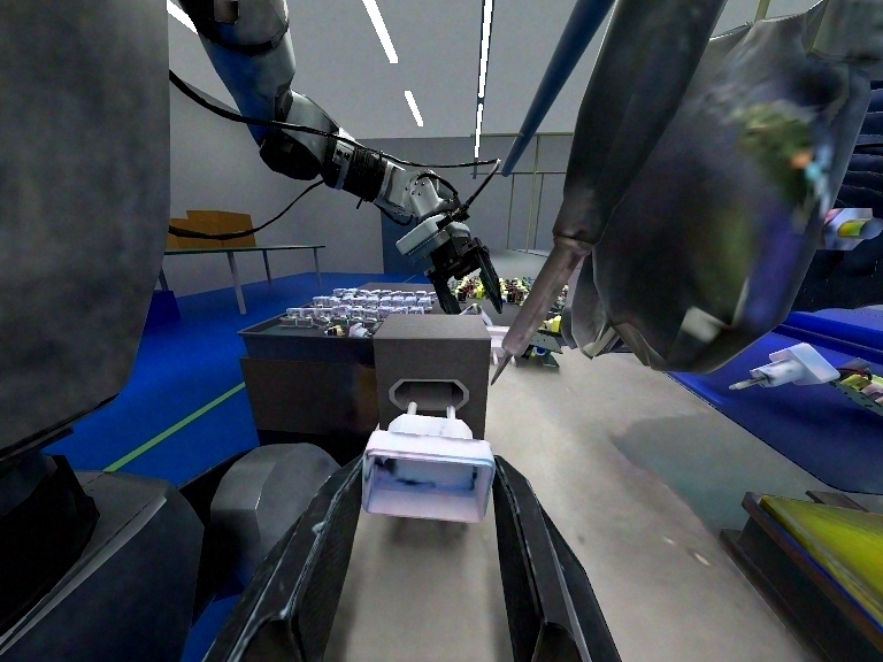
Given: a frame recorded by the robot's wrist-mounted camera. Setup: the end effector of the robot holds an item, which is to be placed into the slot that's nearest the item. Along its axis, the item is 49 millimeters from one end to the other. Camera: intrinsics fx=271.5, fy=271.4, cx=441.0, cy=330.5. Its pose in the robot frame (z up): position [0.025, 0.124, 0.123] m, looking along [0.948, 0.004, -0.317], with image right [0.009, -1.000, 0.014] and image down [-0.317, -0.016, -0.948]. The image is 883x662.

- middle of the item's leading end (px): (432, 405)
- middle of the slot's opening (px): (429, 395)
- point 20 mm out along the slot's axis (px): (426, 418)
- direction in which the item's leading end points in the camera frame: [0.00, -0.32, 0.95]
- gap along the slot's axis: 9.4 mm
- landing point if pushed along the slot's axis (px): (432, 395)

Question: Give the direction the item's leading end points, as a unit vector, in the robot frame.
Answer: [1.00, 0.01, 0.00]

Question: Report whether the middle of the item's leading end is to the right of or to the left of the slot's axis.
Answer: right

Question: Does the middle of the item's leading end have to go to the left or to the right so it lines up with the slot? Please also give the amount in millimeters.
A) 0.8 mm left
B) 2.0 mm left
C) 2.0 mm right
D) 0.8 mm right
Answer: B

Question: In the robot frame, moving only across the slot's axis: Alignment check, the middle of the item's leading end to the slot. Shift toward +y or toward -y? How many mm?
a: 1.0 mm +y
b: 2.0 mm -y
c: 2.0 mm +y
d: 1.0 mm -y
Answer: c

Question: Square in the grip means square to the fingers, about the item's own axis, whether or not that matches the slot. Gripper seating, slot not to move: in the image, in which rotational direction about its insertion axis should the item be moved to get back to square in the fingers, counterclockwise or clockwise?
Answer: Counterclockwise

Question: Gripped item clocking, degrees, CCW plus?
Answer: -4°

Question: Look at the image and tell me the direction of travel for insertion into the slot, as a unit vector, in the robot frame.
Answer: [1.00, 0.00, 0.00]

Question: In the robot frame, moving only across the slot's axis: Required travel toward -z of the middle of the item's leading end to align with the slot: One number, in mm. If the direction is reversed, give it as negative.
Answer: 0.0

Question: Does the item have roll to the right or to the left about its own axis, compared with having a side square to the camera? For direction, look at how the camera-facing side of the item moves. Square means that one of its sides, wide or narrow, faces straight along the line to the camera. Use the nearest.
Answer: right

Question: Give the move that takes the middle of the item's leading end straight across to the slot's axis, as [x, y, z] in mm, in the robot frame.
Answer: [0.0, 2.0, 0.0]
